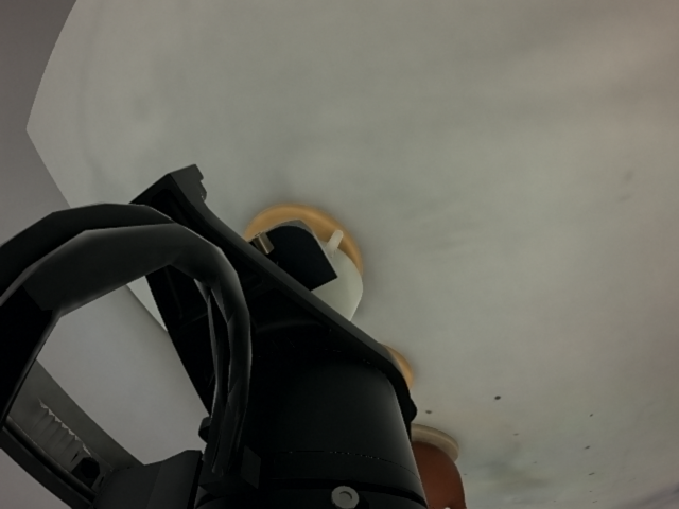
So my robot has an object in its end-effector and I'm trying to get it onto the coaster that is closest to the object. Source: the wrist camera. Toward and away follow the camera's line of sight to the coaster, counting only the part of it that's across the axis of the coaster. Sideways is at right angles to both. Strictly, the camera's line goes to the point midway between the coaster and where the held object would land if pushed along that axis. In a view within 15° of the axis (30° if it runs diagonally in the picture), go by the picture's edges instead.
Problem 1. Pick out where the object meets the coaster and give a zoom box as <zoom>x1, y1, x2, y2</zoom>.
<zoom>140, 130, 410, 400</zoom>
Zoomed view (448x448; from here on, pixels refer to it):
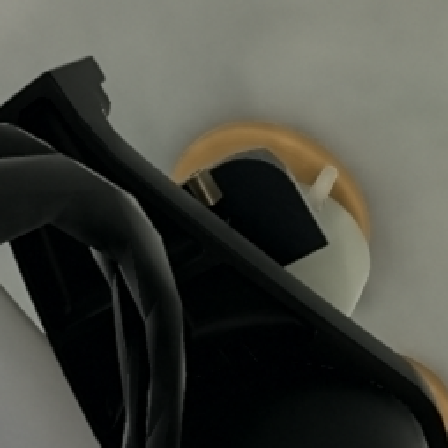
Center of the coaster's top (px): [261, 226]
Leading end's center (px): [290, 248]
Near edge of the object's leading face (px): [327, 192]
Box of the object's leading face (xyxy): [217, 177, 370, 311]
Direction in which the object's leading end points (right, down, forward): [0.28, -0.51, 0.82]
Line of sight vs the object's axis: 41 degrees
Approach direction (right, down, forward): [0.28, -0.54, 0.80]
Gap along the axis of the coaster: 3 mm
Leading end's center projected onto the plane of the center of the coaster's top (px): [293, 243]
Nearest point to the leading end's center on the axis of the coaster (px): [258, 231]

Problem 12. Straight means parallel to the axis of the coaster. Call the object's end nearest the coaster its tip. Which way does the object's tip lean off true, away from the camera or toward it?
Away

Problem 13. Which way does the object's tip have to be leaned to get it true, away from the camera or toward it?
Toward
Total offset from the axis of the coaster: 13 mm
